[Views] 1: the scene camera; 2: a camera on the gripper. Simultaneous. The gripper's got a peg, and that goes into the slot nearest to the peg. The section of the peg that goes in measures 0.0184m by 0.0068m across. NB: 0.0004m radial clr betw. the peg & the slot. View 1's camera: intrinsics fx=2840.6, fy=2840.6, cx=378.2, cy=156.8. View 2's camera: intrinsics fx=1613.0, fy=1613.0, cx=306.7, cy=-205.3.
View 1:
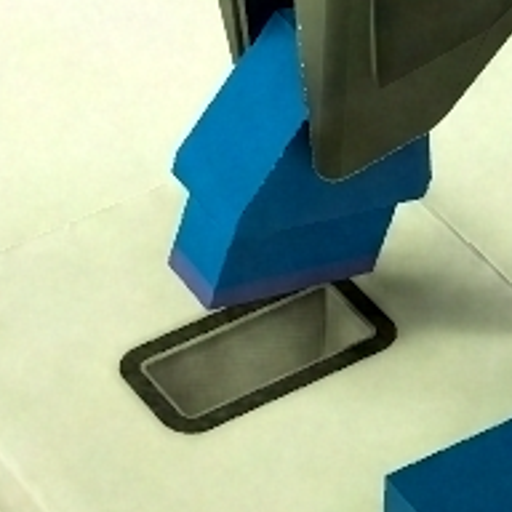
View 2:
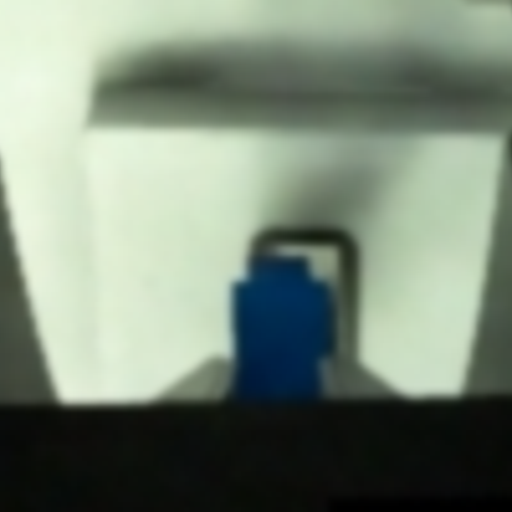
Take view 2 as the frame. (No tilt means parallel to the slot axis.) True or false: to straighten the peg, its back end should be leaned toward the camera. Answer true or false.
false
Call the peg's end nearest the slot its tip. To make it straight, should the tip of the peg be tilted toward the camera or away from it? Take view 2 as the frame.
The tip should be tilted 14° toward the camera.
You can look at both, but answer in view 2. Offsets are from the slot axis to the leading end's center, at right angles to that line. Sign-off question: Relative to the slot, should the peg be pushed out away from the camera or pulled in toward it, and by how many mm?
Out away from the camera, 2.6 mm
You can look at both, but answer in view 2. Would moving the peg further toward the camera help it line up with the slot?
No
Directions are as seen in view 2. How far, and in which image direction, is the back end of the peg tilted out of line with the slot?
3° to the right
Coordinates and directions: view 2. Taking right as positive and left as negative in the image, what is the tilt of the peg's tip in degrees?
-3°
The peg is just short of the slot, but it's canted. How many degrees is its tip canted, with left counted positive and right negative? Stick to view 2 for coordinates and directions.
+3°
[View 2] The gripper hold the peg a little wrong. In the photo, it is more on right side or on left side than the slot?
Left side
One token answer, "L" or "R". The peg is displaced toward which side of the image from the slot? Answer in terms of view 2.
L
